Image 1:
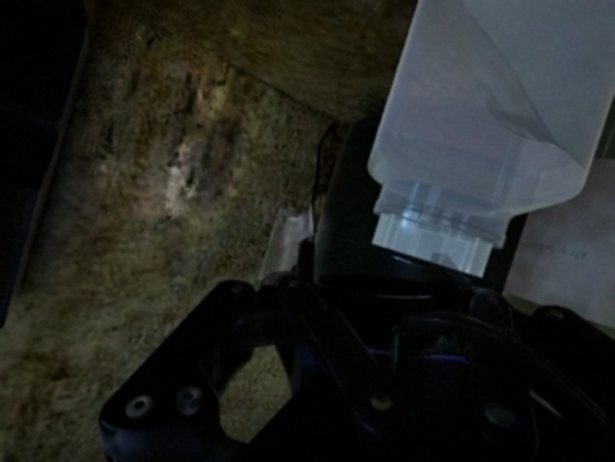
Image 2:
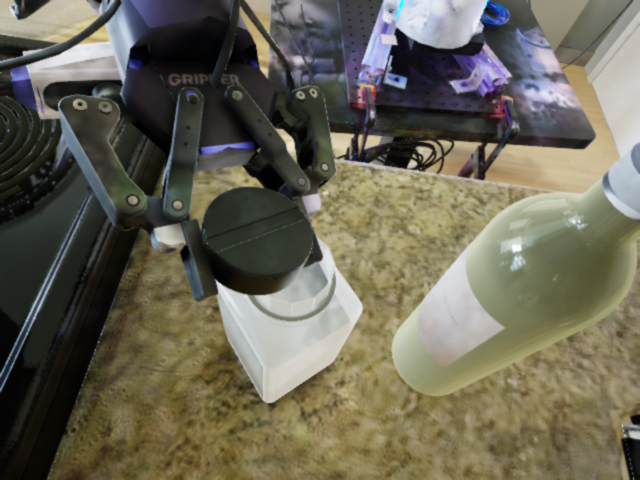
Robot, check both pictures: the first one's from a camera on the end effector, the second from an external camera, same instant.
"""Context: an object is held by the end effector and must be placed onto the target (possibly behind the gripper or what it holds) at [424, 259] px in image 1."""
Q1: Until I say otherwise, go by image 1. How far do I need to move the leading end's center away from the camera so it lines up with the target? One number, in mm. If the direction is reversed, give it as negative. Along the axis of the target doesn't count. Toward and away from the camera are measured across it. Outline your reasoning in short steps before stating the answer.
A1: Image 1: leading end at [376, 284], target at [424, 259]
Image 2: leading end at [252, 249], target at [292, 264]
Let g be the gap along the axis, d the offset away from image 1's camera, and s the offset to the right in image 1
s ≈ -16.2 mm
In image 1 it looks 16.0 mm out along the axis: 1.0 g - 0.01 d = 16.0
In image 2 it looks -21.8 mm across the axis (right is positive): 0.75 d + 0.66 s = -21.8
Solving: g = 15.9 mm, d = -14.8 mm
Answer: 14.8
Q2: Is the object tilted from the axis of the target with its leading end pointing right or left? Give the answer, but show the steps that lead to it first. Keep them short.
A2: Leading end at [376, 284]
10 mm back along its center line: [374, 307]
If it were straight, that would be at [369, 306]
The difference has a component of 5.5 px right
At about 2.41 px/mm, that's 5.5 / 2.41 = 2.3 mm
Its back end leans asin(2.3 / 10) = 13° that way, so its leading end points left
Answer: left
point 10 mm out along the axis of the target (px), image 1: [417, 280]
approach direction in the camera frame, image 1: [0.30, -0.95, -0.03]
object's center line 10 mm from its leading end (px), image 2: [256, 238]
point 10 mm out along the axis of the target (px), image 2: [293, 256]
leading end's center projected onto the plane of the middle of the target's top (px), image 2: [253, 263]
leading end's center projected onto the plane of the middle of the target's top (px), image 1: [387, 248]
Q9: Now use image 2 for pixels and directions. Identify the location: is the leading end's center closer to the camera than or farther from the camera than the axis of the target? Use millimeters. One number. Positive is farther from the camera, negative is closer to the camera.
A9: -0.3
